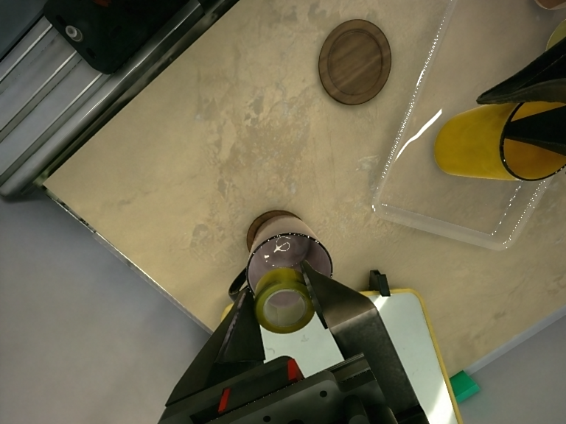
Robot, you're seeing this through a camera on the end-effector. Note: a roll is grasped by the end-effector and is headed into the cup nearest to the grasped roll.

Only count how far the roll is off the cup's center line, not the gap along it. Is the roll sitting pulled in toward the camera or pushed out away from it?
Pulled in toward the camera, 6 mm.
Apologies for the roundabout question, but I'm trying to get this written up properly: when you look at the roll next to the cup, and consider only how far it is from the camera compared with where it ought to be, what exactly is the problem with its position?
It's too close to the camera
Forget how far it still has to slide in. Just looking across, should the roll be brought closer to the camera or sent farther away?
farther away
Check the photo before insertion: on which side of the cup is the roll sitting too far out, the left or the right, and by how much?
The left, 9 mm
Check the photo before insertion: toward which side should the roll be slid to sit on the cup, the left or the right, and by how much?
The right, 9 mm
